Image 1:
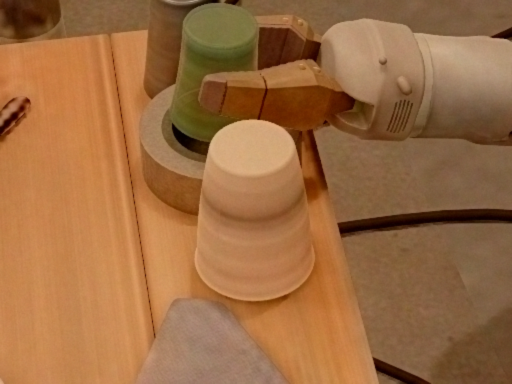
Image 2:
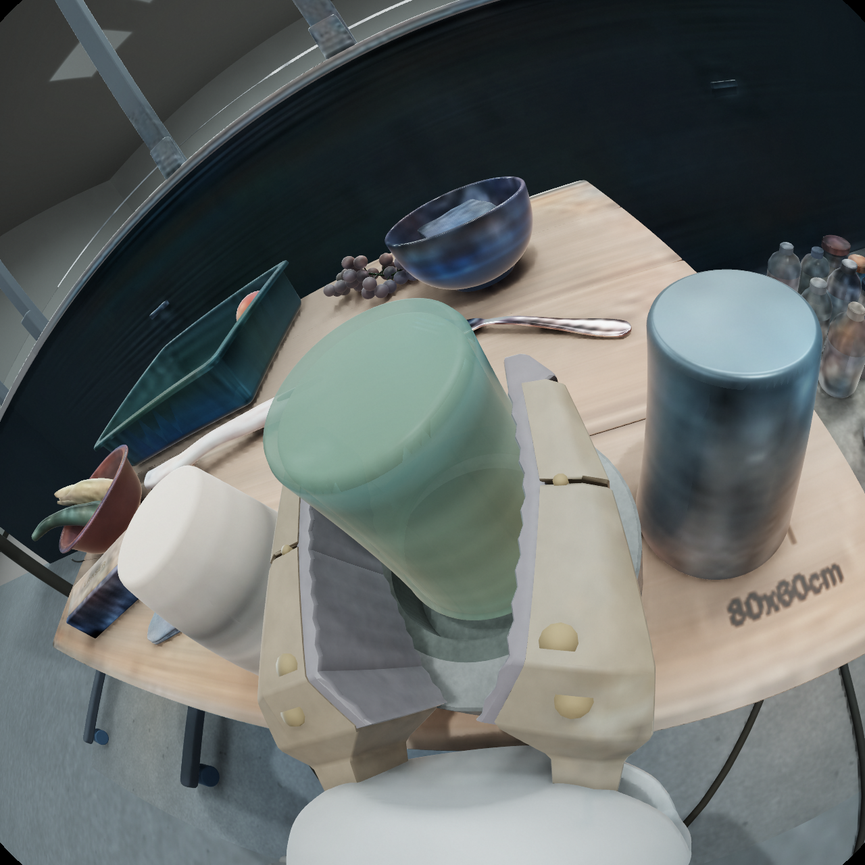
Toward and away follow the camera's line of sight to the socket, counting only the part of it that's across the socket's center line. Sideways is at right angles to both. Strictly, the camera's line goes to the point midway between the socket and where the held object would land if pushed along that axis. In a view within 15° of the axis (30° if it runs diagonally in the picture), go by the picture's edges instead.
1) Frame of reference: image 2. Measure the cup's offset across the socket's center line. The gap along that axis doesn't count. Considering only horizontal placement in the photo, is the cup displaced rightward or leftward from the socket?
It's displaced rightward.

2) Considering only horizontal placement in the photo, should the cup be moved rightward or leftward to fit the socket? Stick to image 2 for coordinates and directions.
It should be moved leftward.

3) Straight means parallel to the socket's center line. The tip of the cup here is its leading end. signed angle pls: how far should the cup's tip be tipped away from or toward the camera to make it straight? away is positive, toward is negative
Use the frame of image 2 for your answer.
-4.6°

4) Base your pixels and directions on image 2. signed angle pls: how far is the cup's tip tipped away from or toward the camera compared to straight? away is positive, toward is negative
+4.6°

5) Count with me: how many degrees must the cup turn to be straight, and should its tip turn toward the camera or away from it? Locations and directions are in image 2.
4.6 degrees, toward the camera.
